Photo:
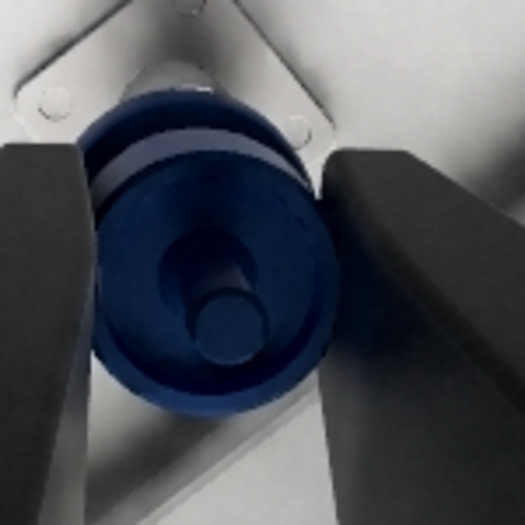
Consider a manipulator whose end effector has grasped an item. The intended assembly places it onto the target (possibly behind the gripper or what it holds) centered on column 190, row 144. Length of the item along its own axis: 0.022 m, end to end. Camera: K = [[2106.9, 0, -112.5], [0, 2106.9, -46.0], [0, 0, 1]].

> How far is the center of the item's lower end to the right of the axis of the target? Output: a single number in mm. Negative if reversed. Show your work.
Leading end at (180, 215), target at (190, 144)
Gap along the axis ≈ 21.7 mm
Pushed straight on, it lands at (155, 162)
Its miss has a component of 34.8 px to the left
Scale that way ≈ 15.23 px/mm
Offset = 34.8 / 15.23 = 2.3 mm
=> -2.3

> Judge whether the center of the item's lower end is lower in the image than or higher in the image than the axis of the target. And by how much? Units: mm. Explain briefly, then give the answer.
Leading end at (180, 215), target at (190, 144)
Gap along the axis ≈ 21.7 mm
Pushed straight on, it lands at (155, 162)
Its miss has a component of 19.2 px toward the bottom of the picture
Scale that way ≈ 15.07 px/mm
Offset = 19.2 / 15.07 = 1.3 mm
=> lower, 1.3 mm

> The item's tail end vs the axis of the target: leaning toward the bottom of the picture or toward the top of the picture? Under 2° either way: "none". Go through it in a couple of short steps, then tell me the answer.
Leading end at (180, 215)
20 mm back along its center line: (223, 315)
If it were straight, that would be at (212, 283)
The difference has a component of 31.8 px toward the bottom of the picture
At about 21.41 px/mm, that's 31.8 / 21.41 = 1.5 mm
Its tail end leans asin(1.5 / 20) = 4° that way, so its leading end points toward the top of the picture
=> down

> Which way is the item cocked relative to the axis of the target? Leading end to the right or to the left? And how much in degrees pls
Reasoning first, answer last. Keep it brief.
Leading end at (180, 215)
20 mm back along its center line: (223, 315)
If it were straight, that would be at (212, 283)
The difference has a component of 12.0 px to the right
At about 21.72 px/mm, that's 12.0 / 21.72 = 0.6 mm
Its tail end leans asin(0.6 / 20) = 2° that way, so its leading end points to the left
=> left, 2°

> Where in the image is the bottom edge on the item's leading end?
(178, 341)

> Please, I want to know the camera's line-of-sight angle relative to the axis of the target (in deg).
8°

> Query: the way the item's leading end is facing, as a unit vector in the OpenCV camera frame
[0.04, -0.11, 0.99]

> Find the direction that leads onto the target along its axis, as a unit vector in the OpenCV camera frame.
[0.06, -0.04, 1.00]
